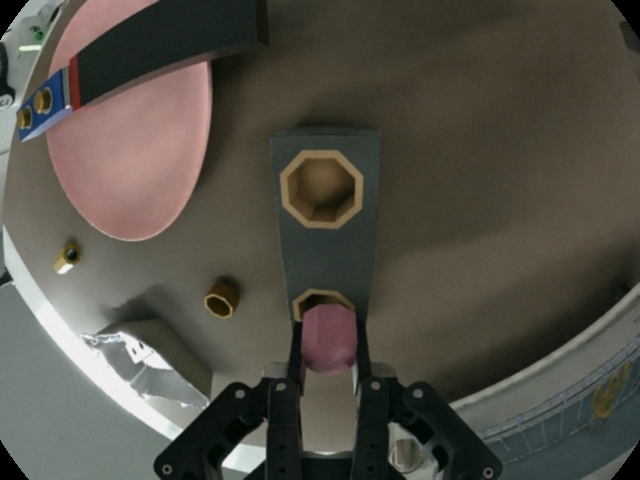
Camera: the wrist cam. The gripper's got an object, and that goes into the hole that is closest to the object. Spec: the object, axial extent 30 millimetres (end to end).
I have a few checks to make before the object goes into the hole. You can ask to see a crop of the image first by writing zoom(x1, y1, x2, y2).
zoom(270, 270, 400, 400)
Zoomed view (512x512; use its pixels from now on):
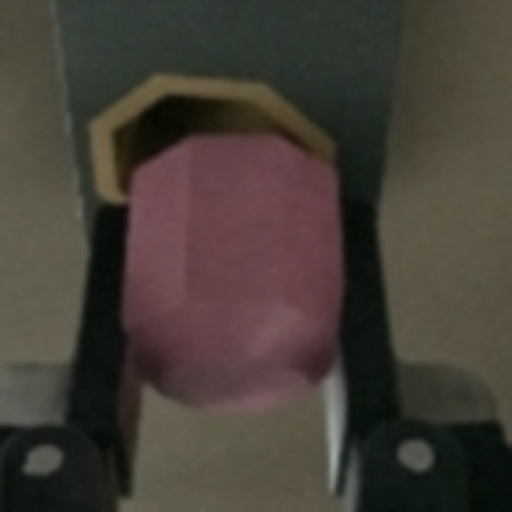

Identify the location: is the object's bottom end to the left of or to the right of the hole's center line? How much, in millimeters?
3.9 mm right

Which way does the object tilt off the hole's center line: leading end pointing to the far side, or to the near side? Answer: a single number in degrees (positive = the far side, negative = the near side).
-9

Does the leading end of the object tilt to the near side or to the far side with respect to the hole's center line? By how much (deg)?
9 deg to the near side

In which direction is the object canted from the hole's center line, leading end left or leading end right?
Left

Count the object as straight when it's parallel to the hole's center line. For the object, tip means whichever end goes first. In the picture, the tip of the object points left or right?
left
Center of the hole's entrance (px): (211, 171)
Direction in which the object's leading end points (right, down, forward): [0.03, -0.64, 0.77]
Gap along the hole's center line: 5.9 mm
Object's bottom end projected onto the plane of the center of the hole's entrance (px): (239, 163)
